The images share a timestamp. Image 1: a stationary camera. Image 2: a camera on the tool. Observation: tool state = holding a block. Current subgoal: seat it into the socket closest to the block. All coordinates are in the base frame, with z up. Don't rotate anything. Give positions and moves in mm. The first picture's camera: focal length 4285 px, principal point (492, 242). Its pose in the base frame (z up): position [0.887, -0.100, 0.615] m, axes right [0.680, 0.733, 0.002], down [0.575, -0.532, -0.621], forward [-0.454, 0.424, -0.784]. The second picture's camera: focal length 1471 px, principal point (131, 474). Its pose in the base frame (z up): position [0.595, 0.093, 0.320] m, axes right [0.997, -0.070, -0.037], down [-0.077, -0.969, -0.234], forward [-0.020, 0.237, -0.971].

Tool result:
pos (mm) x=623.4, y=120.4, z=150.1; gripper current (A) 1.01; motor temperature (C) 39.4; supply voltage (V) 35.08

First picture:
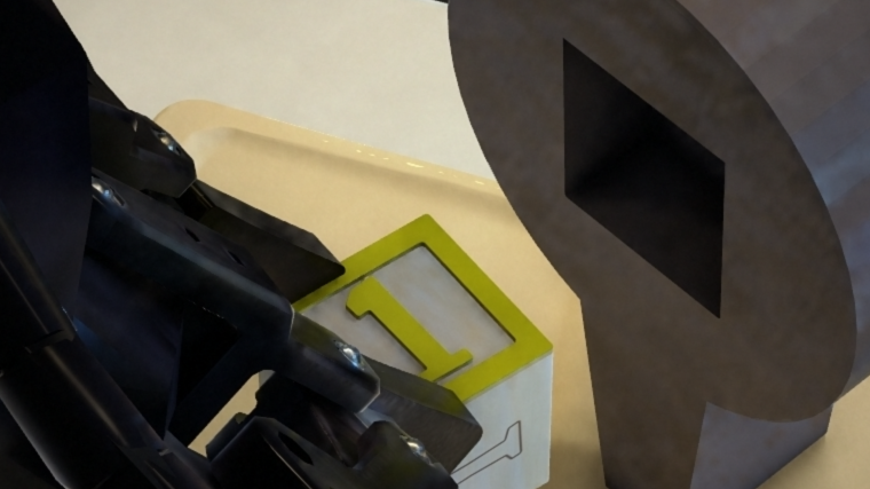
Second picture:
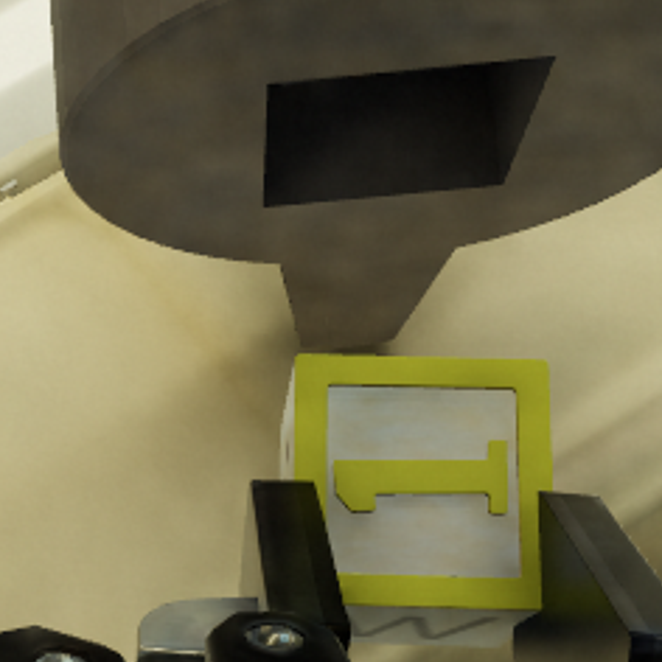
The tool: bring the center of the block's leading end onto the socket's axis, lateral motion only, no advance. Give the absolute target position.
x=623.8, y=120.4, z=163.5
